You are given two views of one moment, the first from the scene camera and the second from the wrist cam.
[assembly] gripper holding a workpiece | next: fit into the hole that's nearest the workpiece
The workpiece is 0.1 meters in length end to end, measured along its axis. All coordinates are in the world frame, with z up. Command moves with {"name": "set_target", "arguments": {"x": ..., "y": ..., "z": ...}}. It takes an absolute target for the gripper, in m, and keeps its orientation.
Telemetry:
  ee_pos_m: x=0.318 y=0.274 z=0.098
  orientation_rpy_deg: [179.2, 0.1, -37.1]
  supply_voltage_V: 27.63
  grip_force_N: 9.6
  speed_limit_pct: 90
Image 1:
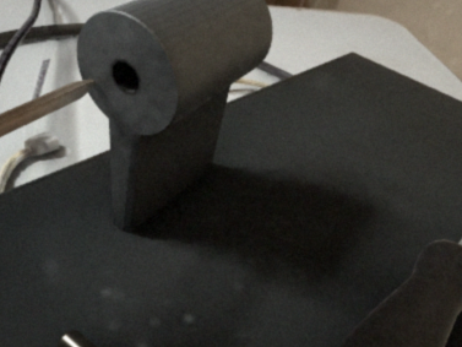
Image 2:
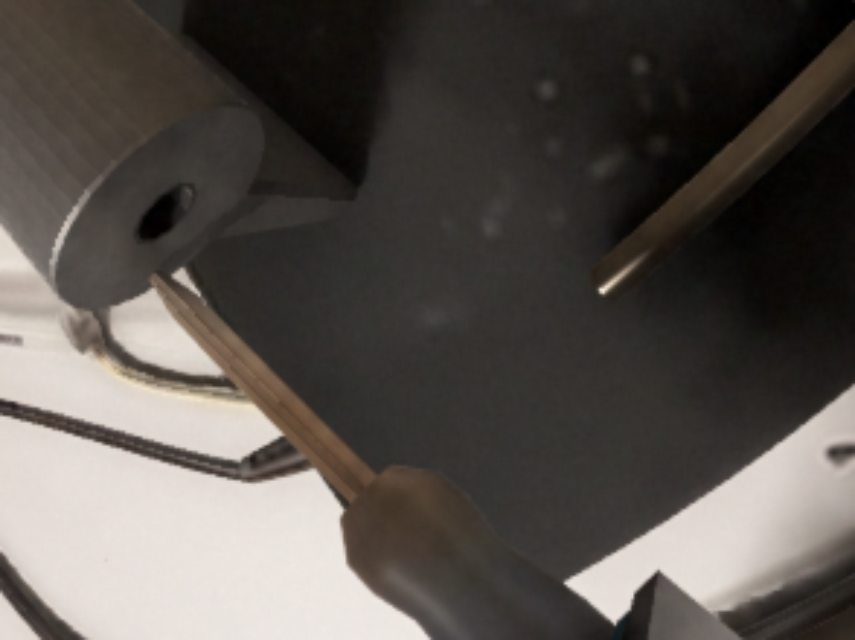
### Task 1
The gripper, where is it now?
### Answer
x=0.318 y=0.274 z=0.098
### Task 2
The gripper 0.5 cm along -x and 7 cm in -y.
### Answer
{"name": "set_target", "arguments": {"x": 0.313, "y": 0.204, "z": 0.098}}
